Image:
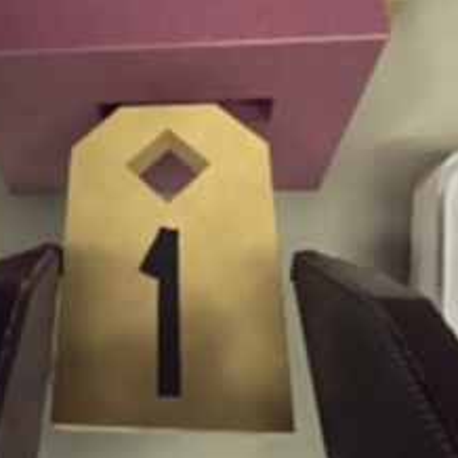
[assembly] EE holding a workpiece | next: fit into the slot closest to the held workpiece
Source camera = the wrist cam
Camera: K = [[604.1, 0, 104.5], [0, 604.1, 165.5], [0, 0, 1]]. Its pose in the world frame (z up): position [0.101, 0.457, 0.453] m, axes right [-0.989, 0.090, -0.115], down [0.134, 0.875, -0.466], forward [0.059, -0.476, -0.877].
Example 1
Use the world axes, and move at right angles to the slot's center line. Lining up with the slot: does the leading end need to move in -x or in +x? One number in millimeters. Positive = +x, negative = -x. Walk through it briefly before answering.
Move right ≈ 3.2 mm, along [-0.99, 0.13, 0.00]
Move away from the camera ≈ 10.6 mm, along [0.00, 0.00, -1.00]
x: 3.2 × -0.99 + 10.6 × 0.0 = -3.2 mm
Answer: -3.2

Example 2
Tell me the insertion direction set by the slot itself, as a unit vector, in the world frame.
[-0.13, -0.99, 0.00]

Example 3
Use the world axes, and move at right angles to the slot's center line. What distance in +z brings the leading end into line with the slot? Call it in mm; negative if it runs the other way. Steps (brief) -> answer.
Move right ≈ 3.2 mm, along [-0.99, 0.13, 0.00]
Move away from the camera ≈ 10.6 mm, along [0.00, 0.00, -1.00]
z: 3.2 × 0.0 + 10.6 × -1.0 = -10.6 mm
Answer: -10.6

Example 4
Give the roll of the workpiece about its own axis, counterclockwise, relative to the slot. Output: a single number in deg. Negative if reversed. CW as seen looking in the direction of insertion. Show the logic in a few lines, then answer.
Across its leading end, its midline runs from (114,117) to (222,114)
Matched to the slot, that would run from (114,117) to (222,114)
So it's rolled about 0°
Answer: 0

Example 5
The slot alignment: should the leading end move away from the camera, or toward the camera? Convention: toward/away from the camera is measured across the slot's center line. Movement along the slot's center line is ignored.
away

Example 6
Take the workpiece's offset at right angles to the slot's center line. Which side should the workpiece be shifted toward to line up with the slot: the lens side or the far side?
the far side

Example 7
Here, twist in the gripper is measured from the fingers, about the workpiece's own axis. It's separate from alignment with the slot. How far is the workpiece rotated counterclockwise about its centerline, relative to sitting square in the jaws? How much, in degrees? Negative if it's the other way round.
6

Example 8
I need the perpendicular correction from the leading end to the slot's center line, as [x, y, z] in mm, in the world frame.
[-3.2, 0.4, -10.6]

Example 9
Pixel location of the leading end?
(168,115)

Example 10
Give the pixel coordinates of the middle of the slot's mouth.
(183,113)

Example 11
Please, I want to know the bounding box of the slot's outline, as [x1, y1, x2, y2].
[95, 97, 274, 126]

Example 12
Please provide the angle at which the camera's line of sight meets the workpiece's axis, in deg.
57

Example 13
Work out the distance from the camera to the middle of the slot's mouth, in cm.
13.3 cm

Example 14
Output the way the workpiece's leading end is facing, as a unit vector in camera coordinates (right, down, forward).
[0.04, -0.88, 0.47]

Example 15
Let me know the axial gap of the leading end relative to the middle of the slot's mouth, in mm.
7.4

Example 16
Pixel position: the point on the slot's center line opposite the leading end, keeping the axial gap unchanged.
(184,142)

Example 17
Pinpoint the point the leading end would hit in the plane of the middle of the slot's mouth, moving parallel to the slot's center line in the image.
(167,84)
